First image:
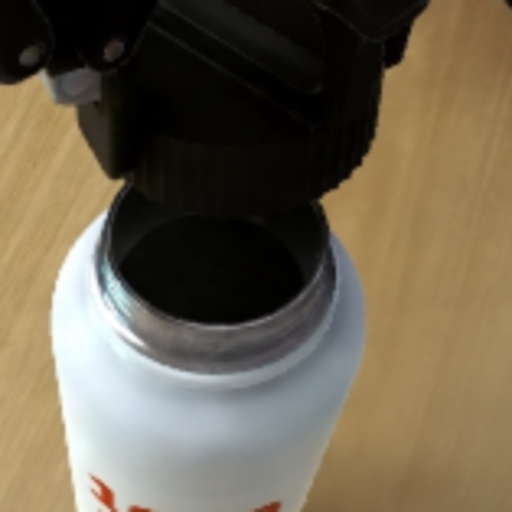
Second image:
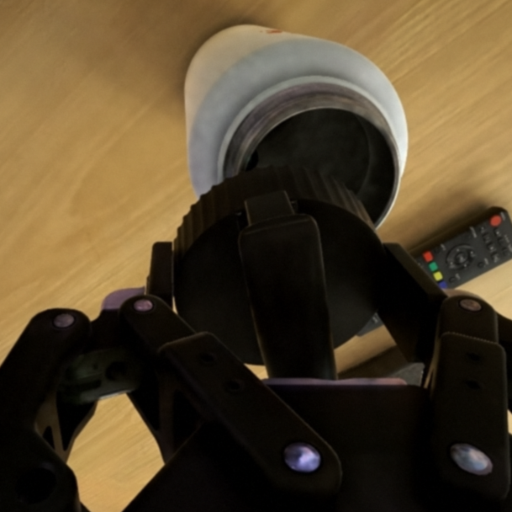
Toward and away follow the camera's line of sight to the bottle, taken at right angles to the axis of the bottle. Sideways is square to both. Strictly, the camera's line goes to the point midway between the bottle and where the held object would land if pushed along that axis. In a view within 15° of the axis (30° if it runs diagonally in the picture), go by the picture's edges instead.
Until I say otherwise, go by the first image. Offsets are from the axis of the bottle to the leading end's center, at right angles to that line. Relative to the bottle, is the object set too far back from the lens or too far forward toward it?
Too far back from the lens, 27.1 mm.

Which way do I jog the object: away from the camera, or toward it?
toward

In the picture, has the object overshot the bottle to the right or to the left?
It has overshot to the right.

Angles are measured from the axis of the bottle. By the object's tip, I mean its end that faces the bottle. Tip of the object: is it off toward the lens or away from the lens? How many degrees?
Toward the lens, 8°

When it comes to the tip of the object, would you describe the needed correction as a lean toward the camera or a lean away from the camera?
Away

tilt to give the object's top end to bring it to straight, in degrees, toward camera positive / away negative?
+8°

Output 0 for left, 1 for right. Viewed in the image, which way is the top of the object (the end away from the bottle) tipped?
0

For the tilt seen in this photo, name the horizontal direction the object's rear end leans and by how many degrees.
Left, 5°

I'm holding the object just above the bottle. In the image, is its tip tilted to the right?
Yes
